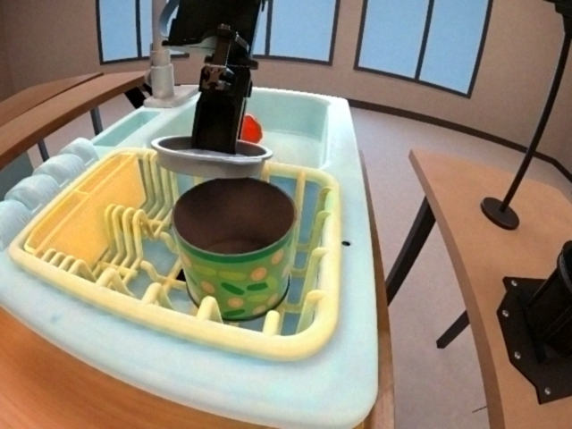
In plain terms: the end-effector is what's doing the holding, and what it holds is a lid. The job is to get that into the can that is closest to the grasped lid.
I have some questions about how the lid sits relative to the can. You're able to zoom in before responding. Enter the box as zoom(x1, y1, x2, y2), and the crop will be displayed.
zoom(50, 50, 330, 330)
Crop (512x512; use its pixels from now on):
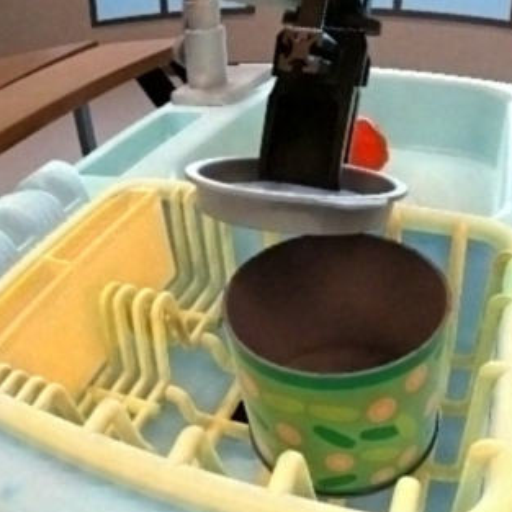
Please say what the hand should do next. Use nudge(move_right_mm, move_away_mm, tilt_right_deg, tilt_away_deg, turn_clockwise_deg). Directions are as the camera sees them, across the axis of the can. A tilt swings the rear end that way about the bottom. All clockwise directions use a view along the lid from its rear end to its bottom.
nudge(10.4, -24.2, -9, -15, 0)
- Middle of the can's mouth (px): x=335, y=292
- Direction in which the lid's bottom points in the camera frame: [-0.17, 0.92, 0.36]
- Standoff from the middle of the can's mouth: 14.2 mm
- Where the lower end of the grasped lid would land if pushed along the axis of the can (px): x=296, y=247
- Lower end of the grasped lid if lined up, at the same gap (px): x=333, y=249
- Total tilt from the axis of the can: 17.8 degrees
